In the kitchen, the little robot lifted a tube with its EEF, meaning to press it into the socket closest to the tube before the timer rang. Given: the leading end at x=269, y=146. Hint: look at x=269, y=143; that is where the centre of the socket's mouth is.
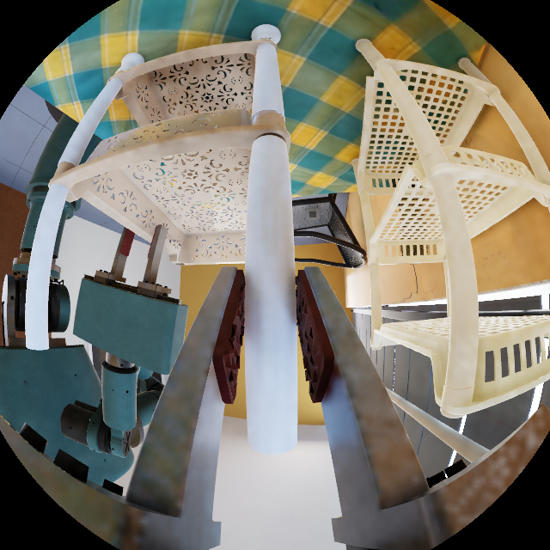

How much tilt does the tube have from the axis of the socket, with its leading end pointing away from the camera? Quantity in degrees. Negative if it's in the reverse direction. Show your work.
Leading end at x=269, y=146
50 mm back along its center line: x=269, y=252
If it were straight, that would be at x=270, y=253
The difference has a component of 0.4 px toward the camera
At about 0.75 px/mm, that's 0.4 / 0.75 = 0.5 mm
Its back end leans asin(0.5 / 50) = 1° that way, so its leading end points away from the camera
Answer: 1
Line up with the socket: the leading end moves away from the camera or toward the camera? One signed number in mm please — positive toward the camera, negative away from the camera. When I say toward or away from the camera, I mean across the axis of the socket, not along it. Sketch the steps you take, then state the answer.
Leading end at x=269, y=146, socket at x=269, y=143
Gap along the axis ≈ 10.2 mm
Pushed straight in, it lands at x=269, y=131
Its miss has a component of 12.2 px toward the camera
Scale that way ≈ 1.38 px/mm
Offset = 12.2 / 1.38 = 8.8 mm
Answer: -8.8
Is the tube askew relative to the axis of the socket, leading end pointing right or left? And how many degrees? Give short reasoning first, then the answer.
Leading end at x=269, y=146
50 mm back along its center line: x=269, y=252
If it were straight, that would be at x=270, y=253
The difference has a component of 1.1 px left
At about 2.84 px/mm, that's 1.1 / 2.84 = 0.4 mm
Its back end leans asin(0.4 / 50) = 0° that way
Answer: 0°
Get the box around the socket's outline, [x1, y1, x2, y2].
[253, 132, 286, 154]
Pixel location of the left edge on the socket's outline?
x=253, y=144
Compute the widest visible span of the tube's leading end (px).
34 px
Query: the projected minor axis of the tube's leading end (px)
22 px
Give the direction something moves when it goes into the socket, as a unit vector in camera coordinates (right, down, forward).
[-0.02, -0.99, 0.17]
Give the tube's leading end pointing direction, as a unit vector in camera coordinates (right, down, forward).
[-0.01, -0.98, 0.18]
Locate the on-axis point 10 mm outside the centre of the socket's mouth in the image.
x=270, y=158
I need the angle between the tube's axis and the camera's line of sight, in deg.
46°
